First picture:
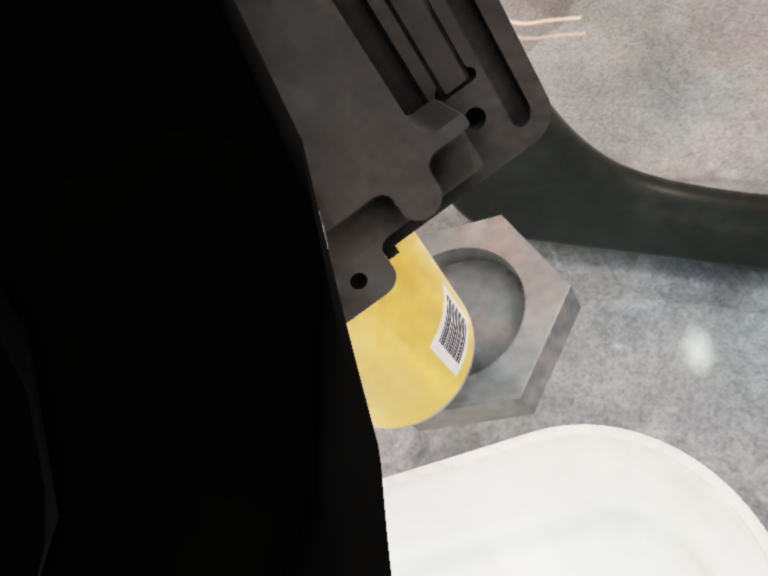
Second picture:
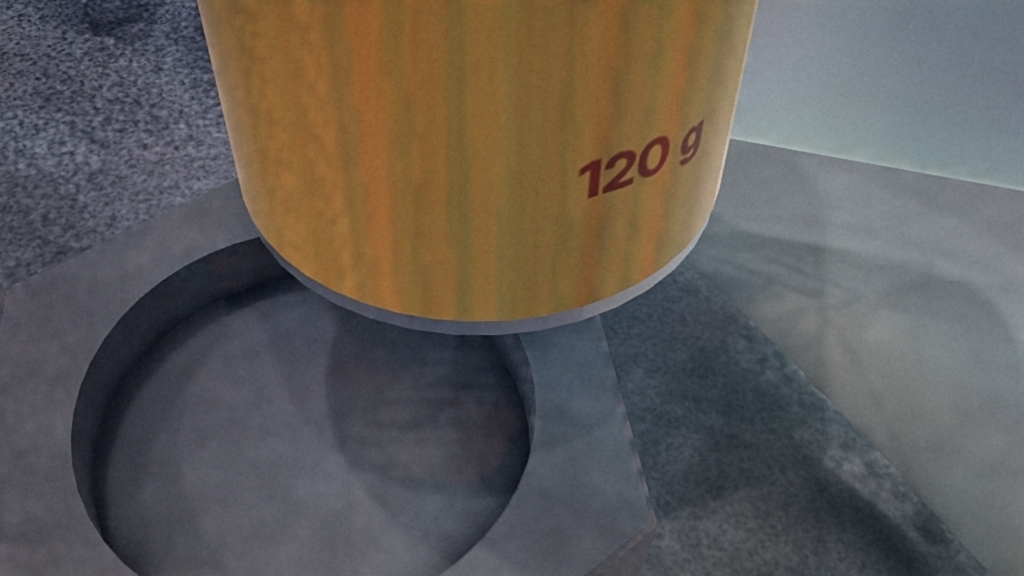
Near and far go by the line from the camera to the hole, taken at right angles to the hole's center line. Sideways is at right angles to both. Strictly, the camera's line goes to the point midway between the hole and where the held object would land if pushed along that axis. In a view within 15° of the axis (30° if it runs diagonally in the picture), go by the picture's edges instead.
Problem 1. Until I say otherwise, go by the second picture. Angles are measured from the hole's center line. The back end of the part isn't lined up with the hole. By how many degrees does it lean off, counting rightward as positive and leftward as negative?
-2°
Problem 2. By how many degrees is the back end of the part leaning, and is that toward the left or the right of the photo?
2°, toward the left.
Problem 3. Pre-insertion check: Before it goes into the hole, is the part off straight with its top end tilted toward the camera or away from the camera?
Its top end is tilted 5° away from the camera.
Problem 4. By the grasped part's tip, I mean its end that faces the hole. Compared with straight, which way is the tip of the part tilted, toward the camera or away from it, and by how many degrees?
Toward the camera, 5°
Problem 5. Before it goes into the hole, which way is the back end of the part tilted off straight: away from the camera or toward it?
The back end is tilted 5° away from the camera.
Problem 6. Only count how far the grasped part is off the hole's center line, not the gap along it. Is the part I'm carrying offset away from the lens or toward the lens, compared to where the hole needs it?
It's offset away from the lens.
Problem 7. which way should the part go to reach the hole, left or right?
left
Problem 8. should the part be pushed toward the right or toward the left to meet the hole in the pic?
toward the left
